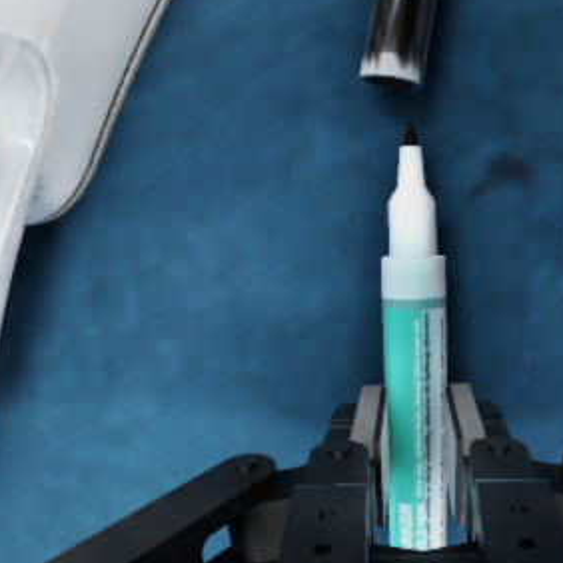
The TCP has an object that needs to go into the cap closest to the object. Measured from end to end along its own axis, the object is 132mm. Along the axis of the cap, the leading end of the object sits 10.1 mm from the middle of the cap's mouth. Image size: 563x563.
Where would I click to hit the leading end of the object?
(409, 124)
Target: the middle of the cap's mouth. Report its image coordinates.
(390, 83)
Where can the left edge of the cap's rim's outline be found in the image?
(366, 79)
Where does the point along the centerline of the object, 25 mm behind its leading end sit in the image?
(412, 221)
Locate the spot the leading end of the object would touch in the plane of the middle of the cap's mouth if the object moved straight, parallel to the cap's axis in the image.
(416, 87)
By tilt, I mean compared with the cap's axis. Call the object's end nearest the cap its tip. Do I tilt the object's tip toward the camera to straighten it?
Yes.
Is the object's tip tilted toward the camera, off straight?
No.
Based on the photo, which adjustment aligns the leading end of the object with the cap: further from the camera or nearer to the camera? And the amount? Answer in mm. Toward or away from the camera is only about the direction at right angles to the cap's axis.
Can't tell exactly from this view: somewhere between 8 mm nearer and 2 mm further. A closer look or another angle would help.
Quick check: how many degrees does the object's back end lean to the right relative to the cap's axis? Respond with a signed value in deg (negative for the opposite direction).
10.7
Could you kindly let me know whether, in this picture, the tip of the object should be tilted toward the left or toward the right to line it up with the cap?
The tip should be tilted toward the right.
